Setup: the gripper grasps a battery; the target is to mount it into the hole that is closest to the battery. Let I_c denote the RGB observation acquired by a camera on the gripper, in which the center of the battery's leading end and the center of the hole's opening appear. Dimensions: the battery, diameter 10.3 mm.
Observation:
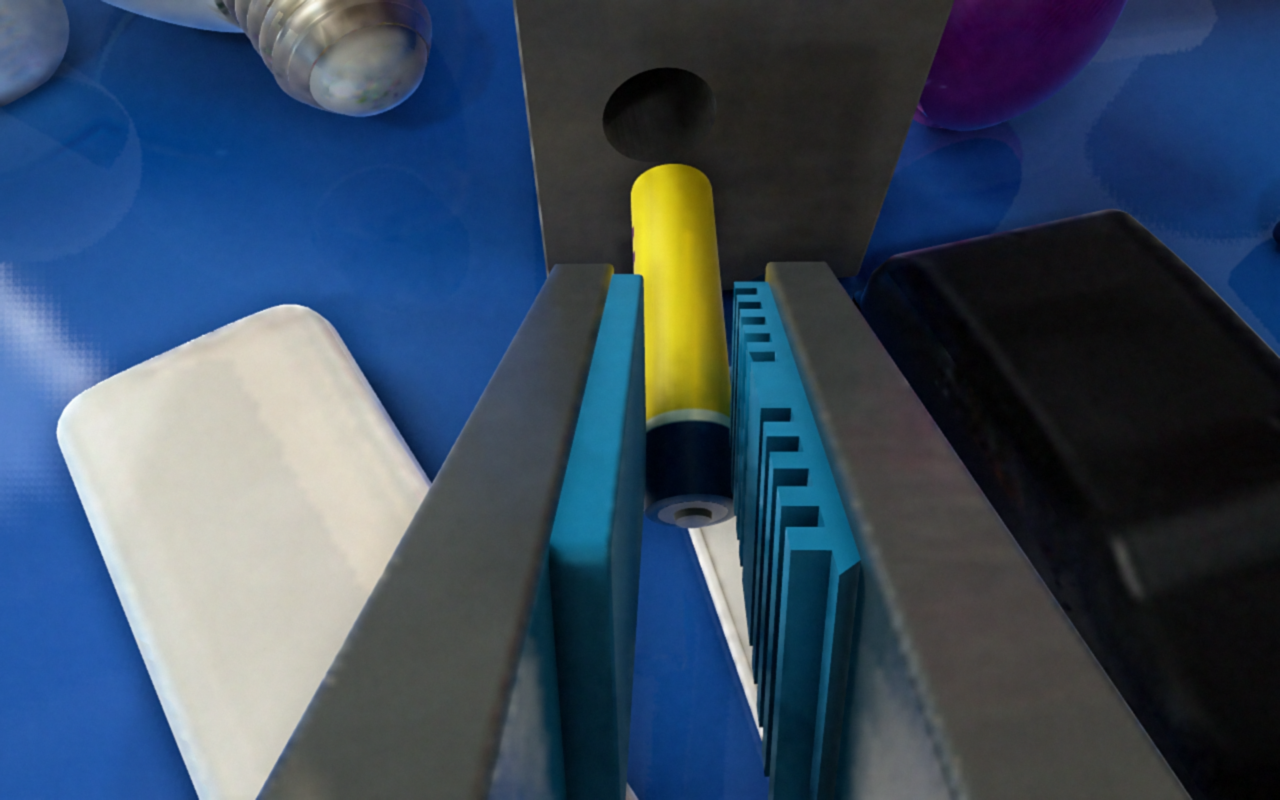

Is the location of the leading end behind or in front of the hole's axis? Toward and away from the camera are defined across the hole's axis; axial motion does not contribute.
Behind
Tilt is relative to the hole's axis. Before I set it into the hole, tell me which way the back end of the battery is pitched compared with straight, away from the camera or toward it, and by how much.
Away from the camera by 3°
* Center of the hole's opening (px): (659, 117)
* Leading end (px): (671, 190)
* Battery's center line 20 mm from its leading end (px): (680, 323)
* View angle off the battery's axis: 49°
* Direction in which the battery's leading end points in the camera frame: [-0.03, -0.89, 0.46]
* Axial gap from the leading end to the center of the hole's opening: 8.9 mm
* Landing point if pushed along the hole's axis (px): (660, 142)
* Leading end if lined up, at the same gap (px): (671, 165)
